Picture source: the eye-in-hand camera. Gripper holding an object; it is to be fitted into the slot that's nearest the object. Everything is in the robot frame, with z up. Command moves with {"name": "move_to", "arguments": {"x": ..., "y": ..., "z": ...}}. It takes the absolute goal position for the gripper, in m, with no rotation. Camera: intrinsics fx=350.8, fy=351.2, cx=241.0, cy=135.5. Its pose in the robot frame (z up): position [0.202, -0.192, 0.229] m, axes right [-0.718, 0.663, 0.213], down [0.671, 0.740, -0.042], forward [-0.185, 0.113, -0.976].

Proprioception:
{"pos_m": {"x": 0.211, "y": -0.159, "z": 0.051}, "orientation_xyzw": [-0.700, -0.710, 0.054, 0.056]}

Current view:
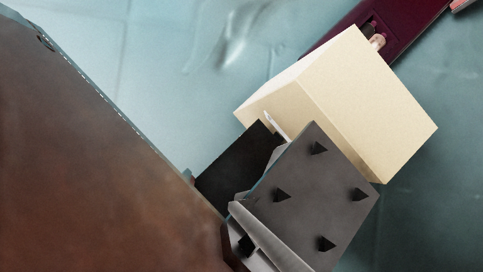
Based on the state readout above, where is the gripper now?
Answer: {"x": 0.211, "y": -0.159, "z": 0.051}
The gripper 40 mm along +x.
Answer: {"name": "move_to", "arguments": {"x": 0.251, "y": -0.159, "z": 0.051}}
